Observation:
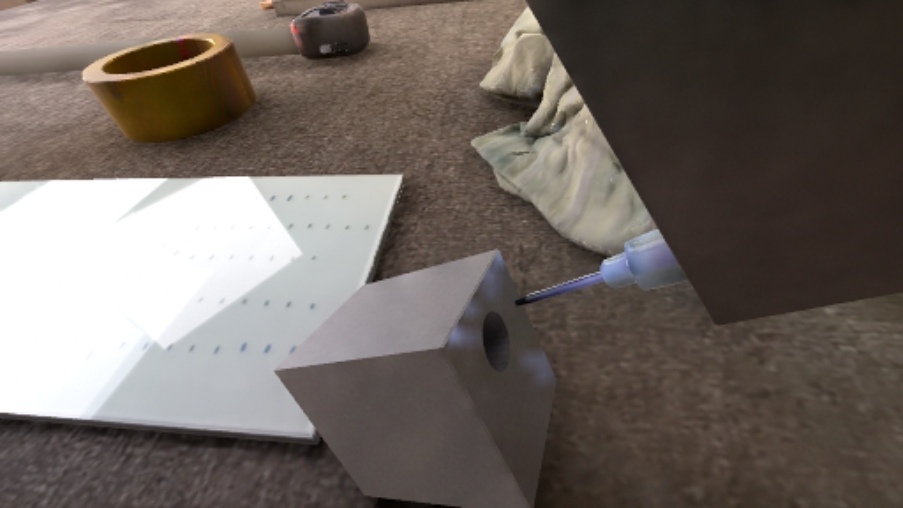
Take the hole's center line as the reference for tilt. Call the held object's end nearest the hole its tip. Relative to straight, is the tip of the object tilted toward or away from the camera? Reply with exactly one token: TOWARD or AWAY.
AWAY
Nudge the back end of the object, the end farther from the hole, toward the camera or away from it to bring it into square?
Away from it
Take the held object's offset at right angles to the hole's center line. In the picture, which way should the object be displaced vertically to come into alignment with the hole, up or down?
Down
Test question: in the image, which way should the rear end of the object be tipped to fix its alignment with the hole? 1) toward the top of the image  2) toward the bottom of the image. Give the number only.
2
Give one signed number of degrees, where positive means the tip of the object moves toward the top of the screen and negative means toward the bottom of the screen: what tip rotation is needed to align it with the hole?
6
